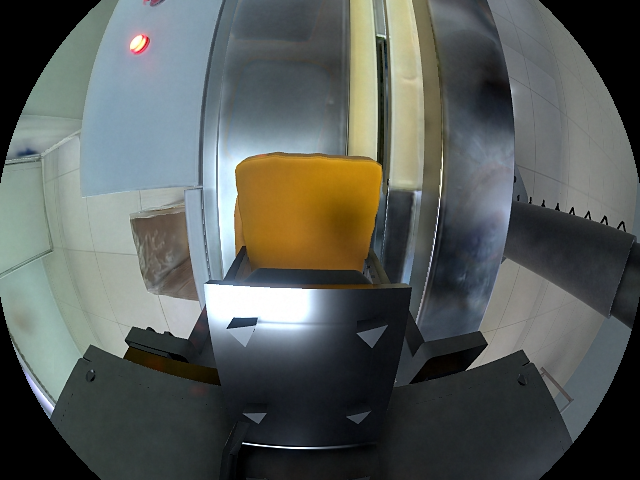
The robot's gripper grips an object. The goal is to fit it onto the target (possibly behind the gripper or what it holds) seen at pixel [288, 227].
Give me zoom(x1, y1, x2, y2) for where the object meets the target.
zoom(220, 70, 520, 370)
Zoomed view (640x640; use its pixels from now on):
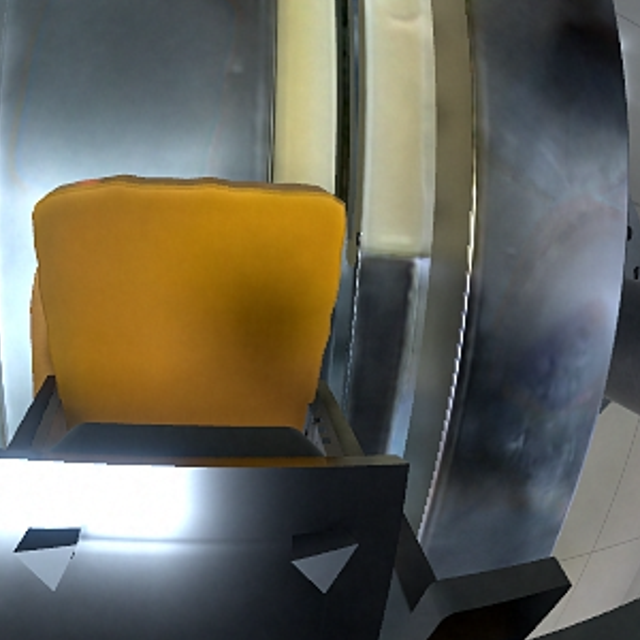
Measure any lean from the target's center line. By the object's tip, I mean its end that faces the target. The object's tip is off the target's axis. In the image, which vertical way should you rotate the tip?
Down
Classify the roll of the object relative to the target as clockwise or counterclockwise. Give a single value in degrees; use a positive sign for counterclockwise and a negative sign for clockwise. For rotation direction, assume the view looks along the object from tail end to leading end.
1
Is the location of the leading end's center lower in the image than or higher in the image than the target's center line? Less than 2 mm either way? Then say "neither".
higher
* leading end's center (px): [185, 333]
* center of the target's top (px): [145, 335]
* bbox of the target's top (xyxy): [28, 185, 277, 472]
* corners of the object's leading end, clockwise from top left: [48, 174], [335, 186], [289, 454], [72, 447]
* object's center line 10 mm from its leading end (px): [185, 352]
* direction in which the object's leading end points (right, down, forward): [-0.04, -0.51, 0.86]
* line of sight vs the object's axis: 27°
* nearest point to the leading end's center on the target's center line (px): [136, 352]
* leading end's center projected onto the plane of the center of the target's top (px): [187, 318]
